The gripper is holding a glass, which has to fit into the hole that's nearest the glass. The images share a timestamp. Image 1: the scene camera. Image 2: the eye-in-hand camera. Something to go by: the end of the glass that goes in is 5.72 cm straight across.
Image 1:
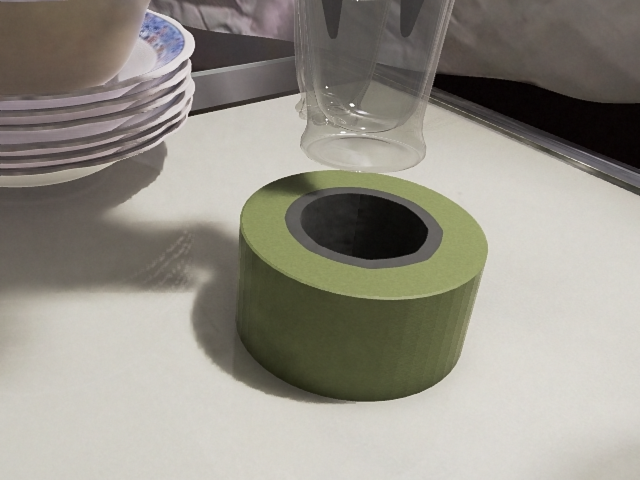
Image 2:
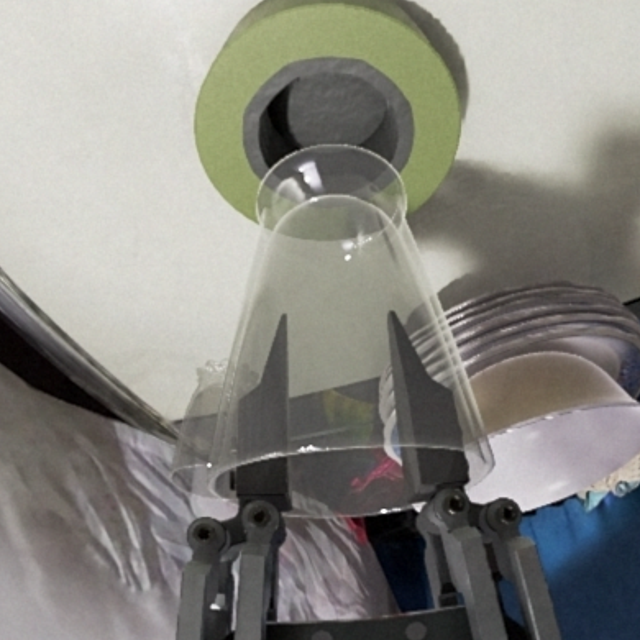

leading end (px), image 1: (362, 153)
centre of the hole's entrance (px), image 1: (364, 224)
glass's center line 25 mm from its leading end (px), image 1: (366, 98)
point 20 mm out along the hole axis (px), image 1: (370, 185)
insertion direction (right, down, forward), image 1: [-0.10, 0.85, 0.52]
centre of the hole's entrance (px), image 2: (328, 137)
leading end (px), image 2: (331, 201)
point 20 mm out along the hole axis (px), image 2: (329, 161)
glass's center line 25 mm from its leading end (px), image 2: (334, 249)
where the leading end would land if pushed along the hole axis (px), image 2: (328, 160)
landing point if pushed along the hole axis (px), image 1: (354, 212)

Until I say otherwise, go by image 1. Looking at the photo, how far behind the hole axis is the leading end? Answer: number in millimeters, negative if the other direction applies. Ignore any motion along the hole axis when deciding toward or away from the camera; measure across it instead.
10

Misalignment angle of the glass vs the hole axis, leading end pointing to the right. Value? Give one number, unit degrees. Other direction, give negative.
3.7

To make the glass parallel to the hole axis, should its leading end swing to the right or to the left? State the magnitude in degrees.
3.7° left

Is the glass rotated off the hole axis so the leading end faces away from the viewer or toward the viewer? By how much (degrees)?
5.5° toward

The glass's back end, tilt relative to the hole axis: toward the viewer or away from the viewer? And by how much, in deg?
5.5° away

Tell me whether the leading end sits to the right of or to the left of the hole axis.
left

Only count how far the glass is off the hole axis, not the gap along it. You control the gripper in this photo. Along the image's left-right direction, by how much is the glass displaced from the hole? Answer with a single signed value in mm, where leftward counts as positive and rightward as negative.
+6 mm

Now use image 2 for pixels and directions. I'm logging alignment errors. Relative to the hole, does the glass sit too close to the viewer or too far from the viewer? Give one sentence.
It sits too far from the viewer.

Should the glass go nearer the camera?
Yes
